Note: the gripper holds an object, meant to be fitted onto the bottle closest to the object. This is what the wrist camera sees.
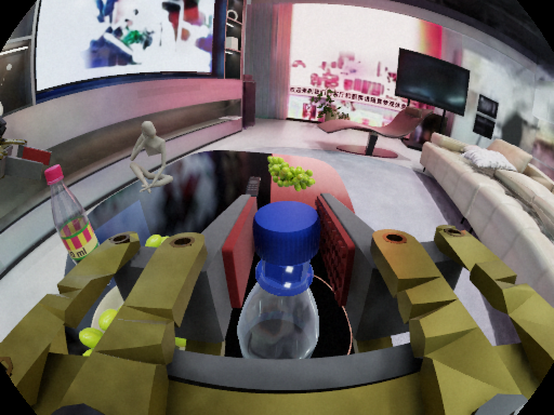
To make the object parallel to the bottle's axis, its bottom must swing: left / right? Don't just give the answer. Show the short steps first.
Bottom at (286, 244)
10 mm back along its center line: (286, 226)
If it were straight, that would be at (288, 227)
The difference has a component of 2.0 px left
At about 2.26 px/mm, that's 2.0 / 2.26 = 0.9 mm
Its top leans asin(0.9 / 10) = 5° that way, so its bottom points right
Final answer: left

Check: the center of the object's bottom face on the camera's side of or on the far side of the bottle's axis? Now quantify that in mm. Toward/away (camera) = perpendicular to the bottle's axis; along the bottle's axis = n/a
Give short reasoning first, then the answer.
Bottom at (286, 244), bottle at (286, 250)
Gap along the axis ≈ 6.2 mm
Pushed straight on, it lands at (285, 253)
Its miss has a component of 4.0 px towards the camera
Scale that way ≈ 1.36 px/mm
Offset = 4.0 / 1.36 = 2.9 mm
Final answer: camera's side, 2.9 mm

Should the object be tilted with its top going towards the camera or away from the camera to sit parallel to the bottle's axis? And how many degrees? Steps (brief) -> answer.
If it were straight, the object would be seen about 50° from end-on
It's seen about 53° from end-on
Its top leans 53 - 50 = 3° away from the camera, so its bottom points towards the camera
Final answer: towards, 3 deg

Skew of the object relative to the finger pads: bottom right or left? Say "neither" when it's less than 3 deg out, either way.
neither

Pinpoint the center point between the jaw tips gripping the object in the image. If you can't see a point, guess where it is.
(286, 217)

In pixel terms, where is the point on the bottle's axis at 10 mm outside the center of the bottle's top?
(288, 234)

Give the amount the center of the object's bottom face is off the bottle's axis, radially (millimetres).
2.9 mm
